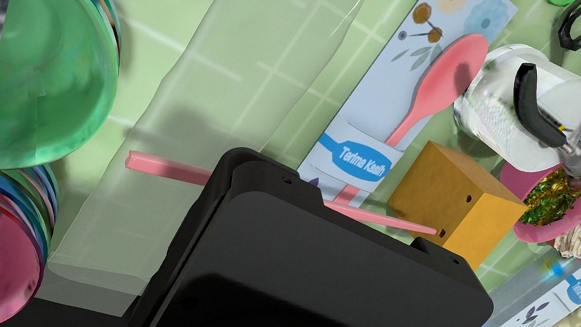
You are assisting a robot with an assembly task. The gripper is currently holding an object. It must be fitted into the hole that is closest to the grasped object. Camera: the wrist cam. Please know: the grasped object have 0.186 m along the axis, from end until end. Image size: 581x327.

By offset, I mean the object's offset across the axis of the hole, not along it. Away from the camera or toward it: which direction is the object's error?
Toward the camera.
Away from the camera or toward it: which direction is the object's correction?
Away from the camera.
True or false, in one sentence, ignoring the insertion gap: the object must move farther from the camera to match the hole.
True, it must move farther from the camera.
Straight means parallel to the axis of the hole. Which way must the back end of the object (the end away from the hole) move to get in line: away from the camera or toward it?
Away from the camera
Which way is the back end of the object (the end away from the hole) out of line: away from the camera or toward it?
Toward it
